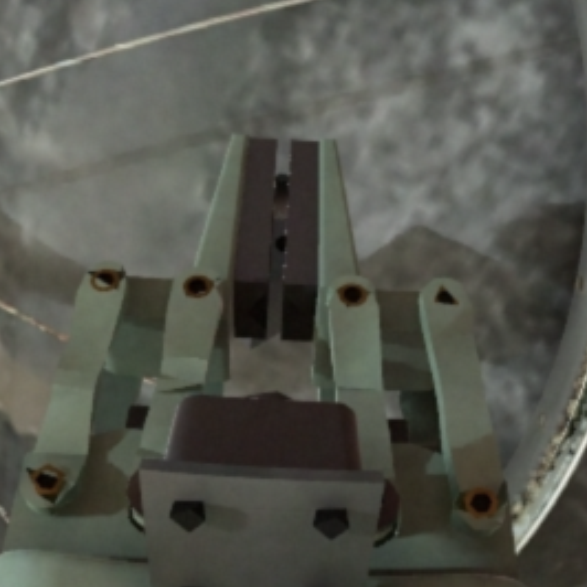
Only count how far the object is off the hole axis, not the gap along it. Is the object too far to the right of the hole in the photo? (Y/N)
N
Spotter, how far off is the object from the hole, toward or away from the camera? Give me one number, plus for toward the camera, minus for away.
-4 mm
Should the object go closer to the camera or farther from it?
Closer
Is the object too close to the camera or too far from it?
Too far
